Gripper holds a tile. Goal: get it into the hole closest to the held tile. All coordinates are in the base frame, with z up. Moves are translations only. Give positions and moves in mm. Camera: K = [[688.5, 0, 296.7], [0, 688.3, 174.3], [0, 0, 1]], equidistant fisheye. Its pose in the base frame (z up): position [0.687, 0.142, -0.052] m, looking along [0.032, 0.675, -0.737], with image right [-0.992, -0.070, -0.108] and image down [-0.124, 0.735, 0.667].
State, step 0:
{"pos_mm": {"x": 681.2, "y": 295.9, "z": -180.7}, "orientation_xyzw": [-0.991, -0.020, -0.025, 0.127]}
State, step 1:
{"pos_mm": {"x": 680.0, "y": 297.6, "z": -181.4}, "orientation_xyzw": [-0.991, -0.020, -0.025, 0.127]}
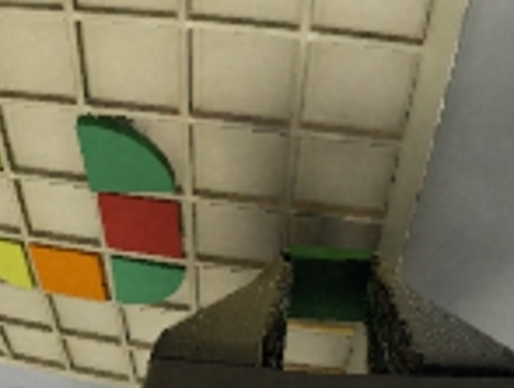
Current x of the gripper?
680.0
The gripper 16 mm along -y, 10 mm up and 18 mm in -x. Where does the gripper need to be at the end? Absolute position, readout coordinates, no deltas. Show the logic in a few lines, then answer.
Now at {"x": 680.0, "y": 297.6, "z": -181.4}
Move by {"x": -18.0, "y": -16.0, "z": 10.0}
x: 680.0 - 18.0 = 662.0
y: 297.6 - 16.0 = 281.6
z: -181.4 + 10.0 = -171.4
=> {"x": 662.0, "y": 281.6, "z": -171.4}
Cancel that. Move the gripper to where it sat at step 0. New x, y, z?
{"x": 681.2, "y": 295.9, "z": -180.7}
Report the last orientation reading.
[-0.991, -0.020, -0.025, 0.127]
